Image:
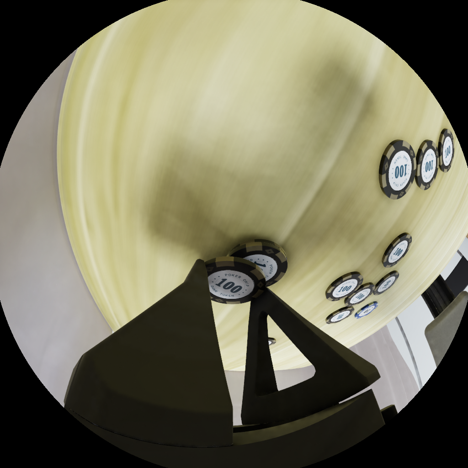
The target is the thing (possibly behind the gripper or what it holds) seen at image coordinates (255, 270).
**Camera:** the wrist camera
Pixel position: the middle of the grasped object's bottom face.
(230, 281)
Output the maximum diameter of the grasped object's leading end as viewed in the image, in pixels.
71 px
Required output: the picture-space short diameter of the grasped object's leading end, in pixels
44 px
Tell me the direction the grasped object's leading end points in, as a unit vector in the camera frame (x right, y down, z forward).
[0.04, -0.58, 0.81]
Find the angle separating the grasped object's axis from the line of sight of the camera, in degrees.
52 degrees
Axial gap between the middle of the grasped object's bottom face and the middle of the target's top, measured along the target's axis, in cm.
1.0 cm
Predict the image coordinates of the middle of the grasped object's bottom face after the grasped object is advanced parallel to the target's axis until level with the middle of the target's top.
(230, 269)
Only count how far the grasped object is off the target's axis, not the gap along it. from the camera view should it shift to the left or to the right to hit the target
to the right
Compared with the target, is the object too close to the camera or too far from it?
Too close
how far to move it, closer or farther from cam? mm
farther, 3 mm
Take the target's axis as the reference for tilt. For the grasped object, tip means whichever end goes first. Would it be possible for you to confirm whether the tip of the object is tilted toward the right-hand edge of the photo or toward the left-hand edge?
It is tilted toward the right-hand edge.
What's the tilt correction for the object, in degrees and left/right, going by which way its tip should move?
2° left
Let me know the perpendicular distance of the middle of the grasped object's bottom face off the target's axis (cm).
1.6 cm
